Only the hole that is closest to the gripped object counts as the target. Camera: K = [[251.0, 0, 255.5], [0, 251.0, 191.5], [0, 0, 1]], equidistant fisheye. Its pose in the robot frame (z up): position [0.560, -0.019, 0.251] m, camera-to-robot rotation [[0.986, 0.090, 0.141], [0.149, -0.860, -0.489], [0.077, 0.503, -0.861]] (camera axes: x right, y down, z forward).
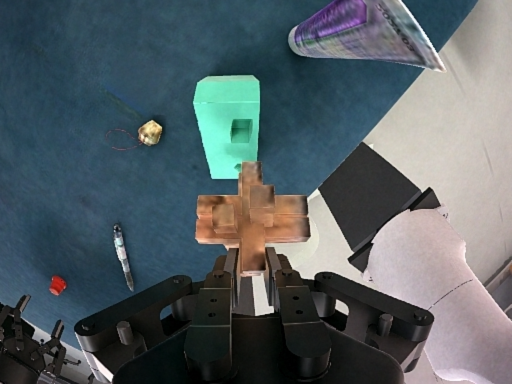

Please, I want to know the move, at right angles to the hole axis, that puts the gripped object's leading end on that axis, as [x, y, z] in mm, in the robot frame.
[-7.4, 7.0, 5.1]

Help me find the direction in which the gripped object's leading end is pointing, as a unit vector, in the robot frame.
[-0.04, 0.55, -0.83]

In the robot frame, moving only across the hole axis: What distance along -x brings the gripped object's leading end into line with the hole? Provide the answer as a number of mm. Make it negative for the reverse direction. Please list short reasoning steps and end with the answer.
Move right ≈ -6.2 mm, along [0.99, 0.13, 0.04]
Move to the far side ≈ -9.5 mm, along [0.13, -0.82, -0.56]
x: -6.2 × 0.99 + -9.5 × 0.13 = -7.4 mm
Answer: +7.4

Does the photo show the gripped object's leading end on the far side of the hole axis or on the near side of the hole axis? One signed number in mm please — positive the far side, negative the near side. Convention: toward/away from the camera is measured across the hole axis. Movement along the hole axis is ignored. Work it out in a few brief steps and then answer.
Leading end at [249, 171], hole at [241, 131]
Gap along the axis ≈ 29.0 mm
Pushed straight in, it lands at [249, 139]
Its miss has a component of 7.7 px to the far side
Scale that way ≈ 0.81 px/mm
Offset = 7.7 / 0.81 = 9.5 mm
Answer: +9.5
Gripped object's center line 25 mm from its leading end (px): [250, 202]
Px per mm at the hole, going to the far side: 0.8
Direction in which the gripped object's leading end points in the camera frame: [-0.02, -0.90, 0.44]
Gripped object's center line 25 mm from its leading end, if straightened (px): [249, 203]
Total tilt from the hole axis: 1 degree
